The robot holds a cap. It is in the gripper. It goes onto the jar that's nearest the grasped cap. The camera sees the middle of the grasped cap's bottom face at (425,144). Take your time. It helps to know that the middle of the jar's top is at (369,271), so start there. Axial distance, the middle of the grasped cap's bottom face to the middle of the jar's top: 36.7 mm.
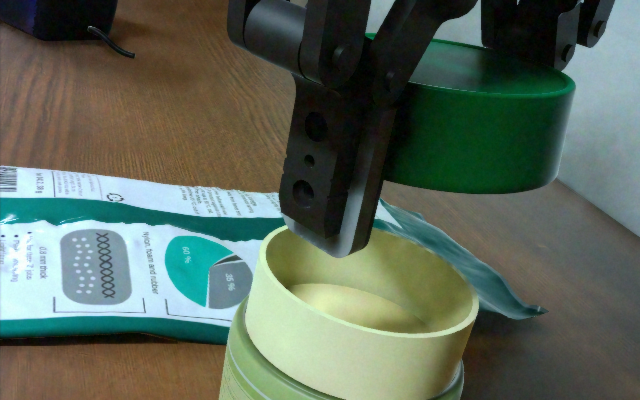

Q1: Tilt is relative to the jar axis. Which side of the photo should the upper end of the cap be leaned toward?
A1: The right.
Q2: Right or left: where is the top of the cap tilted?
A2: left
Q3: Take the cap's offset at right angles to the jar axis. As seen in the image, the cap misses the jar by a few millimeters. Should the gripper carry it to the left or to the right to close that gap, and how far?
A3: To the left, 4.8 mm
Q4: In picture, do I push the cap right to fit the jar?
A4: No
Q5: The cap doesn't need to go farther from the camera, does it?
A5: No, it doesn't.
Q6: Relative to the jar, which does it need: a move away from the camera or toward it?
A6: toward
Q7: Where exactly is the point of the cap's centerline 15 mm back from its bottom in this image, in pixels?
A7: (436,89)
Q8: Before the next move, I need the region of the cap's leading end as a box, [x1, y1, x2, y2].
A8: [297, 107, 558, 194]
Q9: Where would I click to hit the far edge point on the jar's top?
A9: (383,229)
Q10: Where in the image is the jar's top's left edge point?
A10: (262,239)
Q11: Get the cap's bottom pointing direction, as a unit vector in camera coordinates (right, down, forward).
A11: [-0.12, 0.92, 0.38]
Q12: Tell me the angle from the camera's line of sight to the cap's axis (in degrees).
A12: 73.4
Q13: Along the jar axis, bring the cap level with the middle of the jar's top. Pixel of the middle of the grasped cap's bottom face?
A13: (390,264)
